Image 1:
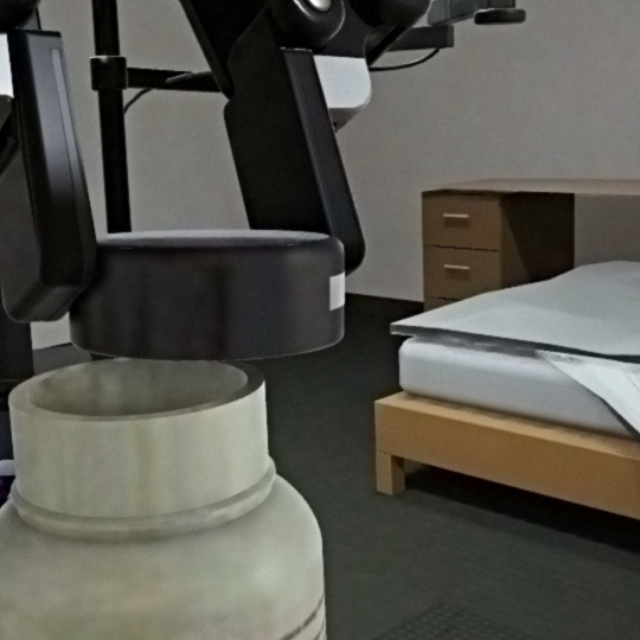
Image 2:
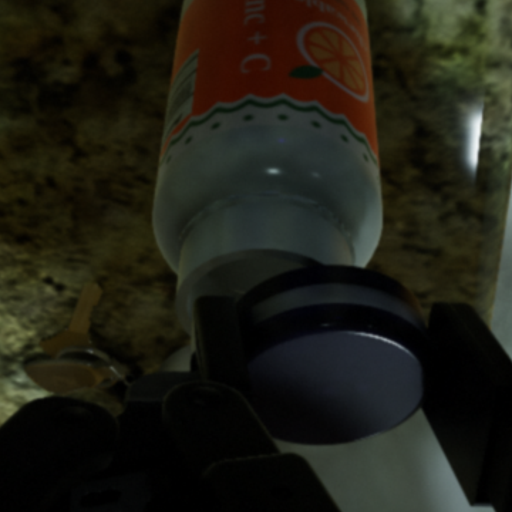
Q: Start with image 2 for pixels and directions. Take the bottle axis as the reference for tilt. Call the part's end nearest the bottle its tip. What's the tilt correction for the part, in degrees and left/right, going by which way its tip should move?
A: 4° right
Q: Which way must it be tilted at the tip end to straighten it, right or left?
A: right
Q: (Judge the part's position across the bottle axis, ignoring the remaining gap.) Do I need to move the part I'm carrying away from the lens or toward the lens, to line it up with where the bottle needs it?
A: I need to move it toward the lens.
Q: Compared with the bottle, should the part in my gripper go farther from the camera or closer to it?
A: It should go closer to the camera.
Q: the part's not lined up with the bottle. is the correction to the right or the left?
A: to the left
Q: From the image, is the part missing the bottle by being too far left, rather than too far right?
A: No
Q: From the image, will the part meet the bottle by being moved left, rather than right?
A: Yes
